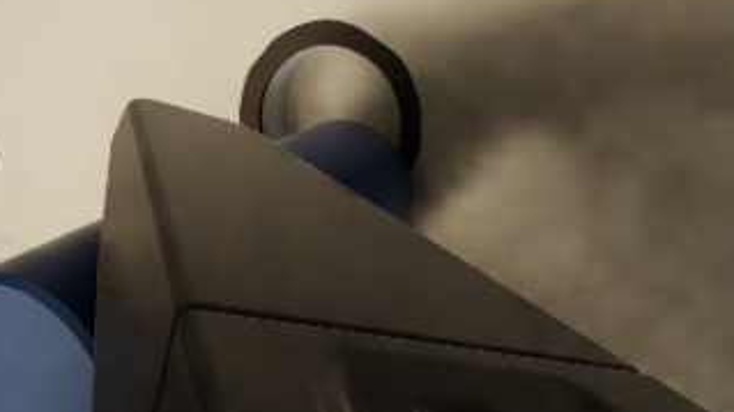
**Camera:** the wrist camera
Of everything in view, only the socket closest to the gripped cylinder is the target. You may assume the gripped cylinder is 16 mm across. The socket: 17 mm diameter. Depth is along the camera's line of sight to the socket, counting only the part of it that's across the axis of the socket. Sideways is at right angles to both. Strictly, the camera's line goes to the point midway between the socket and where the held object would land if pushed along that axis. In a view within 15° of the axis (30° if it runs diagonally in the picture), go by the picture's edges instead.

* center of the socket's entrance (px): (327, 122)
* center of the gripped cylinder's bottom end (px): (346, 189)
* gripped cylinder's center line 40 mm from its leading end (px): (113, 337)
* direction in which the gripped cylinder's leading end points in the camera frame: [0.44, -0.26, 0.86]
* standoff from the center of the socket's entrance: 2 mm
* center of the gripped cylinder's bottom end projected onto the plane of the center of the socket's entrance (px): (351, 186)
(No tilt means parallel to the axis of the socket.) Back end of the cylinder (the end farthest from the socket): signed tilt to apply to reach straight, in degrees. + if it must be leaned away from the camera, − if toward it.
-6°
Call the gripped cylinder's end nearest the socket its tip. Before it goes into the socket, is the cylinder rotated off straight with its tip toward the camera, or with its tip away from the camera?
It's rotated with its tip toward the camera.
